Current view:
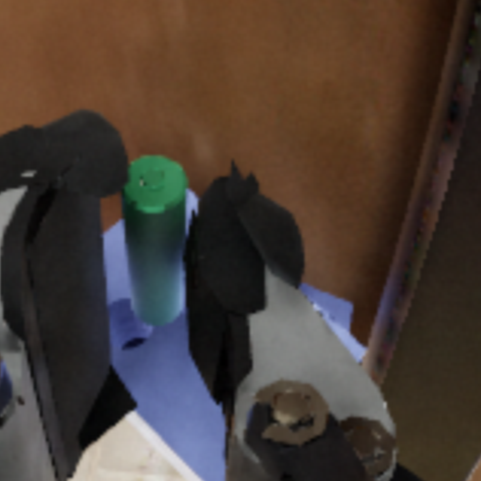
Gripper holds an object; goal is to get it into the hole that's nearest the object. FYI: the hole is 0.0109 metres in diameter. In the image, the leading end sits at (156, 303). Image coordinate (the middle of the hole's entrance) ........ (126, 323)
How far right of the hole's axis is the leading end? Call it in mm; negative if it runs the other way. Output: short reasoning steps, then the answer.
Leading end at (156, 303), hole at (126, 323)
Gap along the axis ≈ 4.2 mm
Pushed straight in, it lands at (158, 310)
Its miss has a component of 34.6 px right
Scale that way ≈ 4.95 px/mm
Offset = 34.6 / 4.95 = 7.0 mm
Answer: 7.0
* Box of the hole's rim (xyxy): [99, 298, 152, 348]
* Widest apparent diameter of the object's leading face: 51 px
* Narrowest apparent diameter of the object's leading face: 46 px
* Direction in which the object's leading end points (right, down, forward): [-0.02, 0.58, 0.82]
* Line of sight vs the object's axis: 24 degrees
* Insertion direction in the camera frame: [0.05, 0.52, 0.86]
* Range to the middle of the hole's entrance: 15.6 cm
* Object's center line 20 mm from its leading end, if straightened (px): (147, 263)
